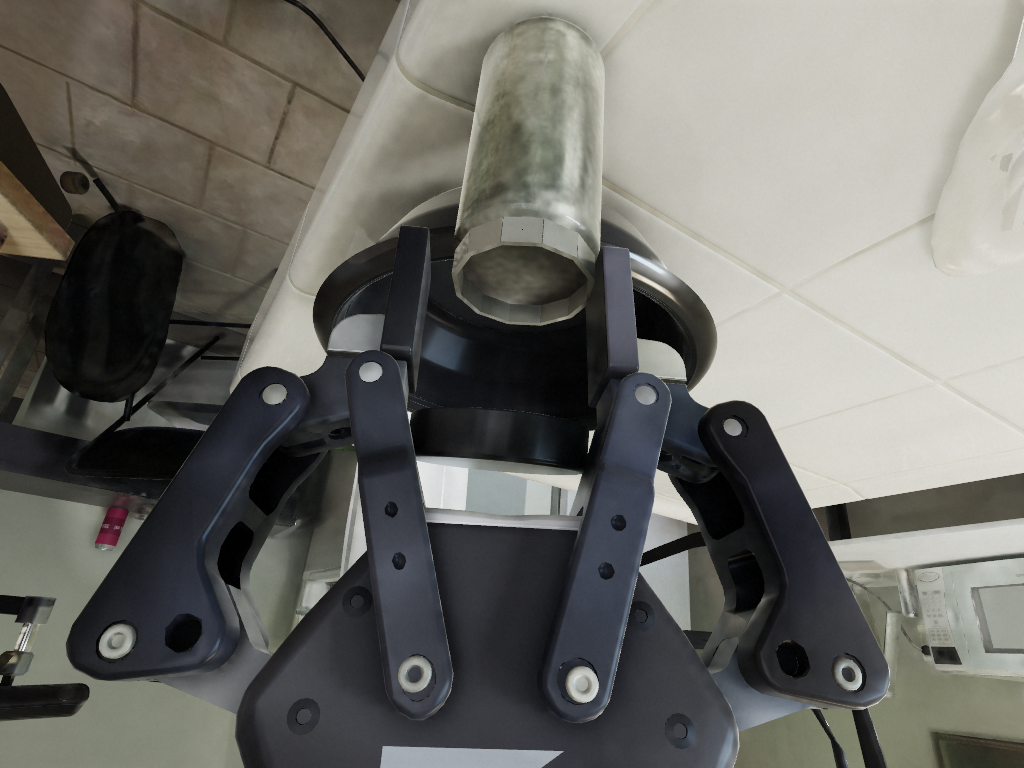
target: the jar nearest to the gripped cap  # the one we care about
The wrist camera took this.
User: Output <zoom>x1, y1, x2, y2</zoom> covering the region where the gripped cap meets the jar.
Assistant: <zoom>300, 160, 660, 520</zoom>
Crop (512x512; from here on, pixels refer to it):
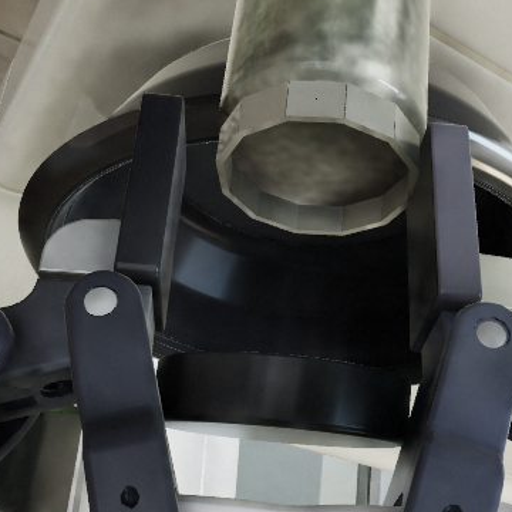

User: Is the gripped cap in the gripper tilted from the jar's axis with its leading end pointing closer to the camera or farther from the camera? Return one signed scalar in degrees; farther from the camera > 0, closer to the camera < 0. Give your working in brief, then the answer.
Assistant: If it were straight, the gripped cap would be seen about 68° from end-on
It's seen about 82° from end-on
Its rear end leans 82 - 68 = 14° farther from the camera, so its leading end points closer to the camera
=> -14

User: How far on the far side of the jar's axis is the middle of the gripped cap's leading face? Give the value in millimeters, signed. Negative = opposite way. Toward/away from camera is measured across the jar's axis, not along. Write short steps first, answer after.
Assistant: Leading end at [284, 373], jar at [317, 182]
Gap along the axis ≈ 37.0 mm
Pushed straight on, it lands at [301, 199]
Its miss has a component of 18.3 px farther from the camera
Scale that way ≈ 2.97 px/mm
Offset = 18.3 / 2.97 = 6.2 mm
=> 6.2

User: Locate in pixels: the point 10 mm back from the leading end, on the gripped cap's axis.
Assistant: [279, 430]

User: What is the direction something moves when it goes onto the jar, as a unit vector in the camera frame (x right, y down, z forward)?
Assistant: [0.08, -0.90, 0.43]

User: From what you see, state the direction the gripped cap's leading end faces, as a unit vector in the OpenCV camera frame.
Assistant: [0.09, -0.98, 0.20]

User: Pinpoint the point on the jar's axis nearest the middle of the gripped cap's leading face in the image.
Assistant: [301, 361]
